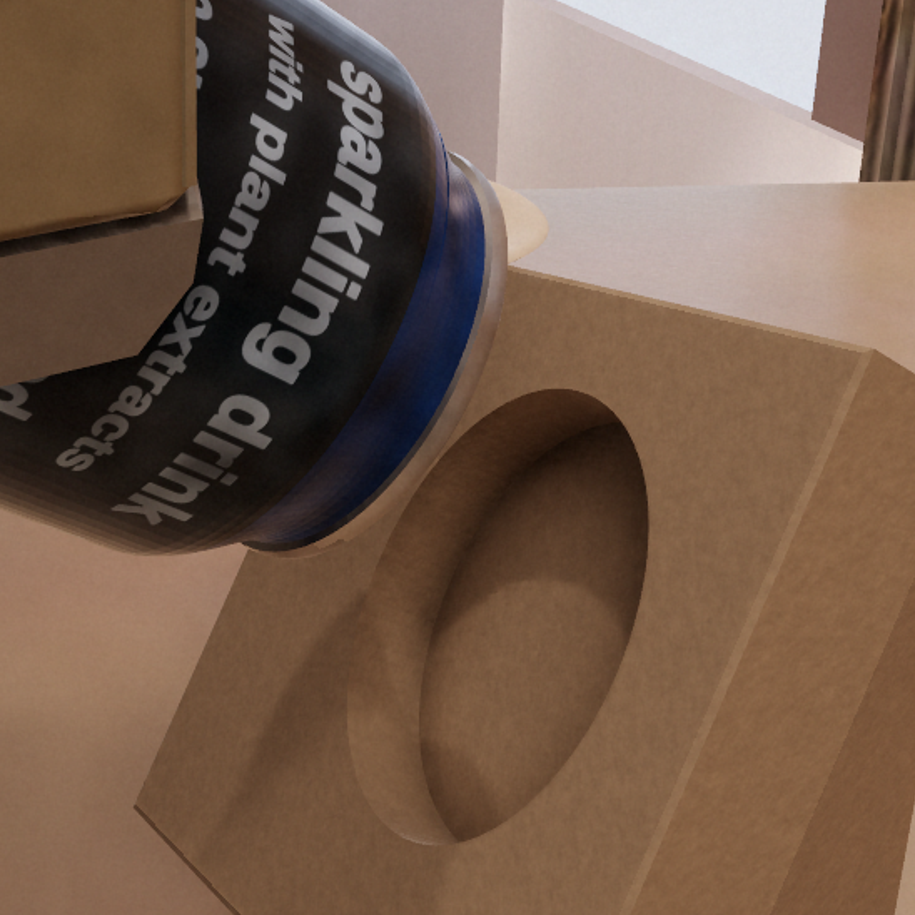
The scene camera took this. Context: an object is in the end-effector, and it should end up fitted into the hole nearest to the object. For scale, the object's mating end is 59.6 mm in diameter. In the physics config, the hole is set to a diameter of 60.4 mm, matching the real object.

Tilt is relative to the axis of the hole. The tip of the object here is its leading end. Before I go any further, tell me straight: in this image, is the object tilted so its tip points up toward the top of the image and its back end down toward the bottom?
No
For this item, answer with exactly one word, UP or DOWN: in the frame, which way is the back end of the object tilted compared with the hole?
UP
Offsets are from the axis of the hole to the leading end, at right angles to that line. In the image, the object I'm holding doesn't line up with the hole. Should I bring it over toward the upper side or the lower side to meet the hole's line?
lower
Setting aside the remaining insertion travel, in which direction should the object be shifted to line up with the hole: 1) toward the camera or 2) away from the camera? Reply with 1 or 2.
1
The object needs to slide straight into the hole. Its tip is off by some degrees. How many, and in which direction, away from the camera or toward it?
4 degrees, away from the camera.
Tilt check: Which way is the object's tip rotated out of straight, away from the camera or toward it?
The tip is rotated 4° away from the camera.
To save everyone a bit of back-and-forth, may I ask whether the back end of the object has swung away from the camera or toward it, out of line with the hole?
Toward
